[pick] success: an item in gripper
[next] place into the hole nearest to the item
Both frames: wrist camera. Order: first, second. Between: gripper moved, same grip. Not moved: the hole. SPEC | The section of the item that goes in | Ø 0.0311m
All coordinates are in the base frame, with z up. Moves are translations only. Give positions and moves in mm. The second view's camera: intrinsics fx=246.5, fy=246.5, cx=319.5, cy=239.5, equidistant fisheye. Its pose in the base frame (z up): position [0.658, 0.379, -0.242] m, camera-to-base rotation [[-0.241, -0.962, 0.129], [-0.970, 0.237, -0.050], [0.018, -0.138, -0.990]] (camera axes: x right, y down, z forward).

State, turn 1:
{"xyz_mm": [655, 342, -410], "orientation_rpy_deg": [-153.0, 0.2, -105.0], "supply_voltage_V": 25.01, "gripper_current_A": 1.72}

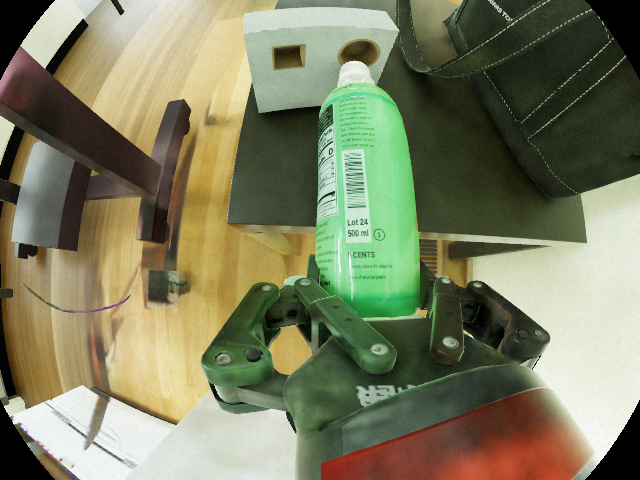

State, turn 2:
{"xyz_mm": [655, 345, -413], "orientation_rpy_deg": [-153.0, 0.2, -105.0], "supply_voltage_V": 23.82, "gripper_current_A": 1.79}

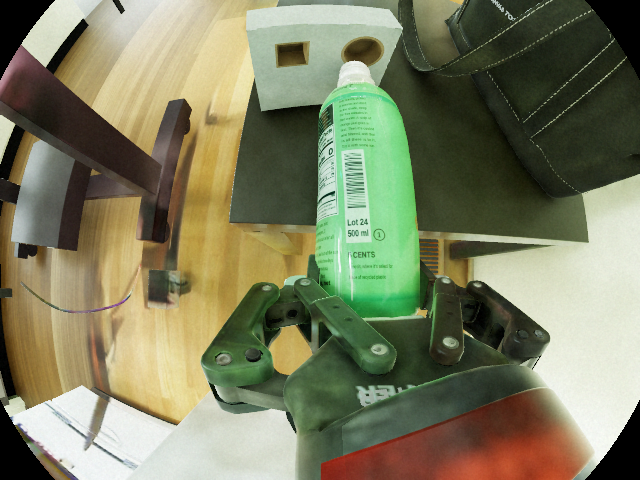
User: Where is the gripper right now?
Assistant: [655, 345, -413]
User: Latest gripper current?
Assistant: 1.79 A
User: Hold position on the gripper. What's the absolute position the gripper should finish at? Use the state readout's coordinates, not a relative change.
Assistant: [655, 345, -413]
